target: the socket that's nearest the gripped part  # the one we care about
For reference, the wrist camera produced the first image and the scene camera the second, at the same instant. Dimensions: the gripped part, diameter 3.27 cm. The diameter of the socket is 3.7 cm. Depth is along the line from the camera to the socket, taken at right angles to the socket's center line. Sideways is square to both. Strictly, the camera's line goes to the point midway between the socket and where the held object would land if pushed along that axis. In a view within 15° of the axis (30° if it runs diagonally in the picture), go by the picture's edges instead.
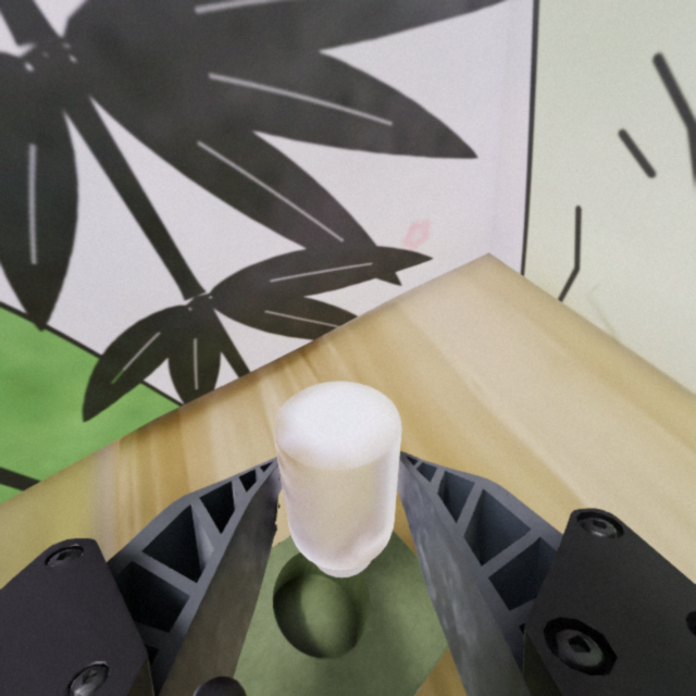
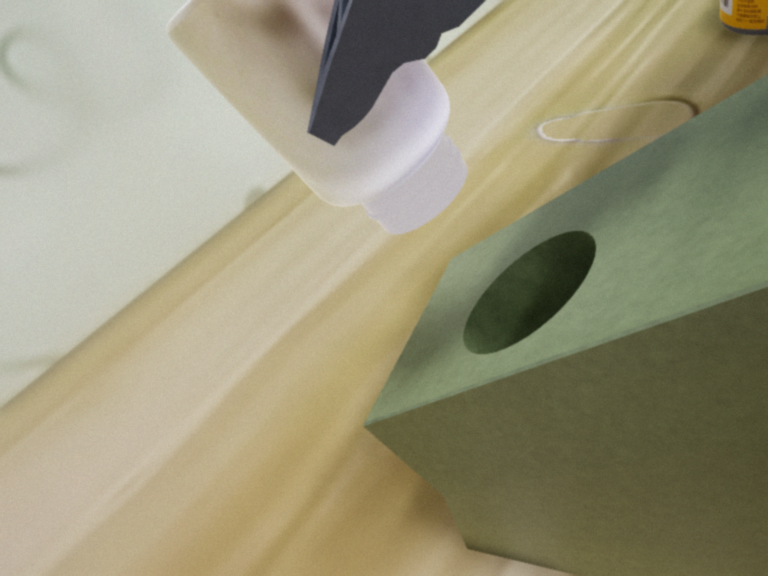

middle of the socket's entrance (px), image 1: (322, 596)
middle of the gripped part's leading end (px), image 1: (342, 543)
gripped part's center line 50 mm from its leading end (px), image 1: (338, 434)
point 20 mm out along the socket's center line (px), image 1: (335, 567)
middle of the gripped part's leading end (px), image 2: (423, 195)
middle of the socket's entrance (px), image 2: (525, 290)
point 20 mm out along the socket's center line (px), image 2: (465, 228)
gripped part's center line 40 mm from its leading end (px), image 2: (295, 41)
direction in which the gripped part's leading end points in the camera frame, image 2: [0.61, 0.63, 0.49]
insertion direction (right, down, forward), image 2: [0.70, 0.67, 0.24]
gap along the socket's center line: 32 mm
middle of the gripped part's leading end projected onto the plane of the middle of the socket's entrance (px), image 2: (520, 295)
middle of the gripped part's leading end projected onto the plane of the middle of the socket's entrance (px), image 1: (322, 592)
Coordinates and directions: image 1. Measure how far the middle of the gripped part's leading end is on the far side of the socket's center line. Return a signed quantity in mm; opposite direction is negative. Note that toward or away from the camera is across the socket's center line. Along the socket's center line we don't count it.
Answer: 1
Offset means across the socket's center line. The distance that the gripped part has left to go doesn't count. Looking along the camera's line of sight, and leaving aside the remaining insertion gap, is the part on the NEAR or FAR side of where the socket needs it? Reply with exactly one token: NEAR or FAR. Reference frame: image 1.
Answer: FAR
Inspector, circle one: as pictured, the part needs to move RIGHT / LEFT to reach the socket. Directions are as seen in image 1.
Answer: Right
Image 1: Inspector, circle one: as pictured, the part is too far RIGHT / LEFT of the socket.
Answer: Left
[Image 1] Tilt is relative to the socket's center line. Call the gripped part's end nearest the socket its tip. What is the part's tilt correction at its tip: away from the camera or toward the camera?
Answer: The tip needs 7° toward the camera.
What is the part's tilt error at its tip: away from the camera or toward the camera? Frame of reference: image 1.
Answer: The tip is off by 7° away from the camera.
